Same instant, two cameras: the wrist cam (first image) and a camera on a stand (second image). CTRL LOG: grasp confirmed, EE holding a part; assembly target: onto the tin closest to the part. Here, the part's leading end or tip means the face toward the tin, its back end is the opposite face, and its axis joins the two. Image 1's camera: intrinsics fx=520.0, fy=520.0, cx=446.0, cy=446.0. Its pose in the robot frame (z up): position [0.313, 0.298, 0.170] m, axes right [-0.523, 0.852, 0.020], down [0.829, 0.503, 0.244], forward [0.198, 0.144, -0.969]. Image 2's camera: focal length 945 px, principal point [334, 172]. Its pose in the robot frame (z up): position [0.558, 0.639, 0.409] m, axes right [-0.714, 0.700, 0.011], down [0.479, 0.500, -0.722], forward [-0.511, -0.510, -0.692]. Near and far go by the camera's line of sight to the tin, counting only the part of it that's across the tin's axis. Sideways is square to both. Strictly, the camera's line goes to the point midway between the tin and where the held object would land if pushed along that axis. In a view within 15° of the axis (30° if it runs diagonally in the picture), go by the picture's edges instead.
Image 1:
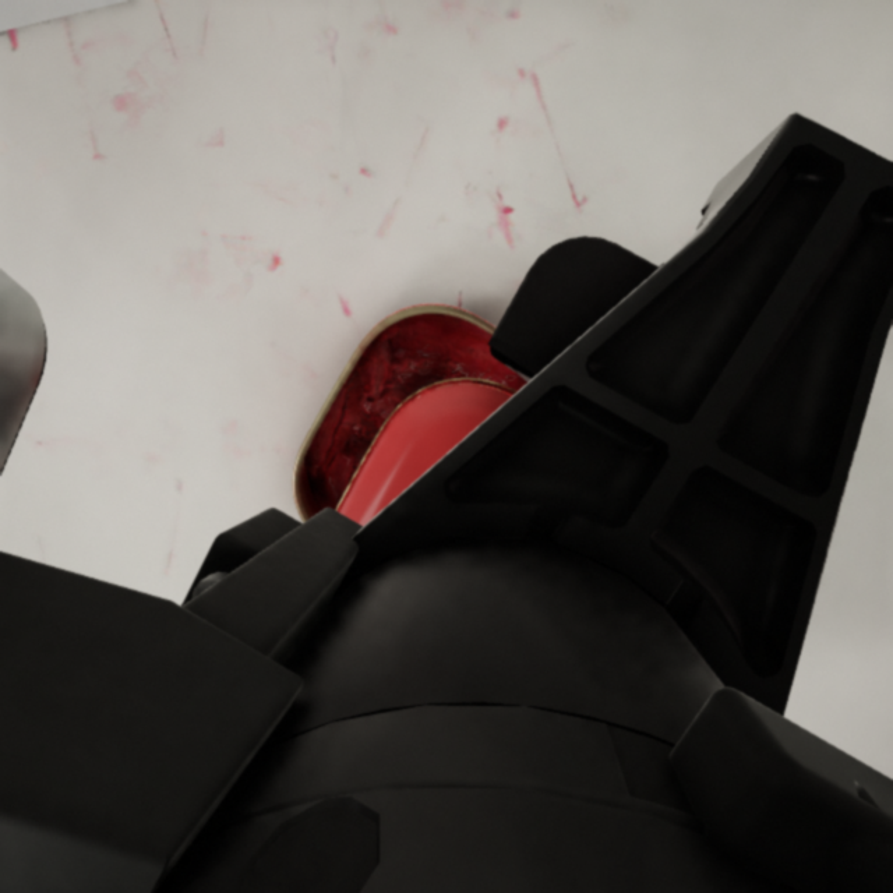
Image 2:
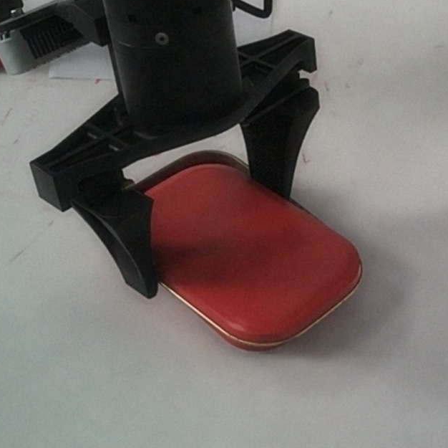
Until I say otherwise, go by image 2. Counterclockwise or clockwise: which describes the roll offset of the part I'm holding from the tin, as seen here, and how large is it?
Counterclockwise, 2°.
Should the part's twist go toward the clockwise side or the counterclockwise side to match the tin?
clockwise
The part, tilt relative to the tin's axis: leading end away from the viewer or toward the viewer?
Toward
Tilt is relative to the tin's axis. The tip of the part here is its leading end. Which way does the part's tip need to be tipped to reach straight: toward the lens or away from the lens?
Away from the lens, by 5°.
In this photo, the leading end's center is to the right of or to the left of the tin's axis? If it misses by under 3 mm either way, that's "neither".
neither
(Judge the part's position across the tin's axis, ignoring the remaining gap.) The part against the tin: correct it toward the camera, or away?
away
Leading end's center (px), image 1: [558, 585]
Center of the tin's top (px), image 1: [523, 512]
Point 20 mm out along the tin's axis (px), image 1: [535, 541]
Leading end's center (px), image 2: [235, 250]
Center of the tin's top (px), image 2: [230, 229]
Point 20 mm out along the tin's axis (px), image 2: [228, 203]
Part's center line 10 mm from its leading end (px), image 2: [234, 236]
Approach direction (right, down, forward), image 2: [-0.01, 0.72, 0.69]
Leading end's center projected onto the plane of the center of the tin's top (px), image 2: [236, 259]
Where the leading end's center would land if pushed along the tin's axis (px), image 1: [552, 574]
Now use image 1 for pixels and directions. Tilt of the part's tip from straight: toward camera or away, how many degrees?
Away, 5°
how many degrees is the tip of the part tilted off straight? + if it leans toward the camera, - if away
-5°
